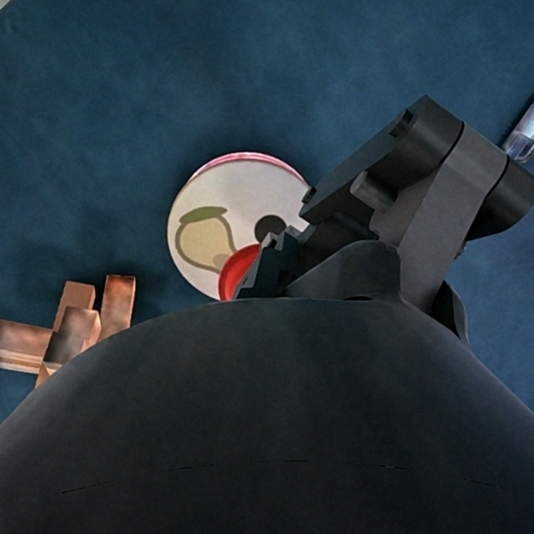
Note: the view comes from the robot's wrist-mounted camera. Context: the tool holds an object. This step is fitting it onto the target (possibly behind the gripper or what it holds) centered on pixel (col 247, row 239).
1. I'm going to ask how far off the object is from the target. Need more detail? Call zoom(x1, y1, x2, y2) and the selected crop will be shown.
zoom(150, 80, 470, 400)
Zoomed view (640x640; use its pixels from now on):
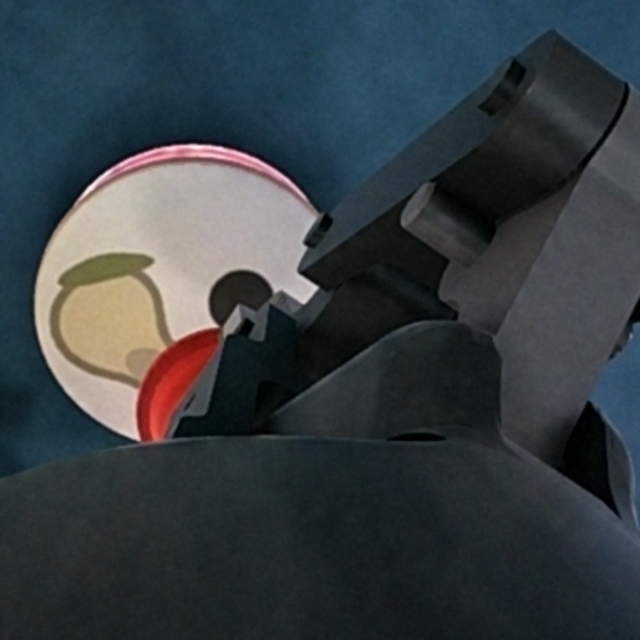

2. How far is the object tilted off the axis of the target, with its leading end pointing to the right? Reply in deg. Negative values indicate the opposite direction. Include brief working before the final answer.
Leading end at (221, 409)
10 mm back along its center line: (228, 427)
If it were straight, that would be at (222, 436)
The difference has a component of 6.3 px to the right
At about 5.34 px/mm, that's 6.3 / 5.34 = 1.2 mm
Its back end leans asin(1.2 / 10) = 7° that way, so its leading end points to the left
Answer: -7

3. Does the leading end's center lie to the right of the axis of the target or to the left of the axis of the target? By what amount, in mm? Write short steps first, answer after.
Leading end at (221, 409), target at (194, 318)
Gap along the axis ≈ 34.5 mm
Pushed straight on, it lands at (216, 332)
Its miss has a component of 21.4 px to the right
Scale that way ≈ 4.43 px/mm
Offset = 21.4 / 4.43 = 4.8 mm
Answer: 4.8 mm right

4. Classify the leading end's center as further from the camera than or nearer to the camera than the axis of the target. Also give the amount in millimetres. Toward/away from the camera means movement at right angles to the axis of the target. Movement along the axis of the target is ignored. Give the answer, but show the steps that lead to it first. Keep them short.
Leading end at (221, 409), target at (194, 318)
Gap along the axis ≈ 34.5 mm
Pushed straight on, it lands at (216, 332)
Its miss has a component of 14.4 px further from the camera
Scale that way ≈ 4.0 px/mm
Offset = 14.4 / 4.0 = 3.6 mm
Answer: 3.6 mm further

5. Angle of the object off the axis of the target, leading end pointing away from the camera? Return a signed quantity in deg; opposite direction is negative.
+9

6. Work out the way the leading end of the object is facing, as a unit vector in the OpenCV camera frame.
[-0.16, -0.32, 0.93]

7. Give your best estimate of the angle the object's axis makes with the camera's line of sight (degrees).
22
